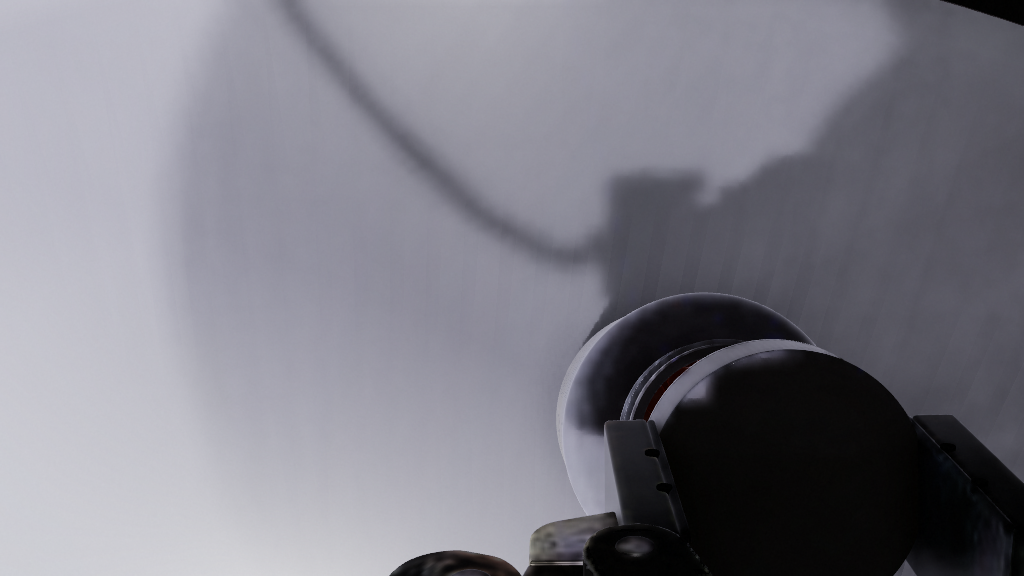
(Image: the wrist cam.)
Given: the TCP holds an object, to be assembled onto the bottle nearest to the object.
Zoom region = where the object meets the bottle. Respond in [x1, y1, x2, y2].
[540, 116, 1000, 576]
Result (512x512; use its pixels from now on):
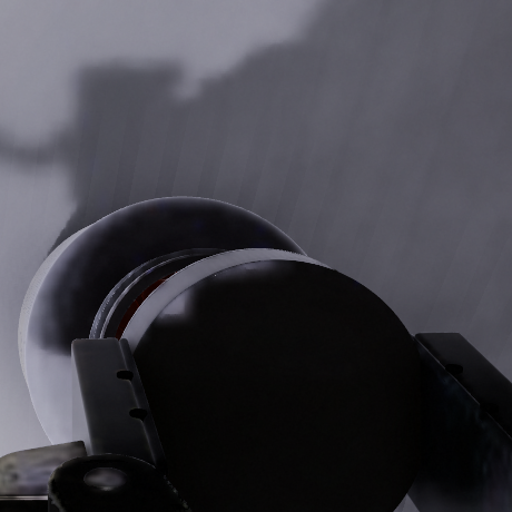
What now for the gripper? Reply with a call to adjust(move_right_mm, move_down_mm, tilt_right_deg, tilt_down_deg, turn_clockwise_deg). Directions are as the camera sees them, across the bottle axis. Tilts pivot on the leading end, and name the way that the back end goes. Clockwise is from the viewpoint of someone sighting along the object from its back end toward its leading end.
adjust(-1.5, -2.1, -1, -7, 0)
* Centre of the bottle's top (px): [211, 365]
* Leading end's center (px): [255, 395]
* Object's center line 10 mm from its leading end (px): [274, 412]
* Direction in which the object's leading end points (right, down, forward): [0.00, -0.06, 1.00]
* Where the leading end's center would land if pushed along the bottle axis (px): [220, 379]
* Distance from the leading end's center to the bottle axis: 2.6 mm
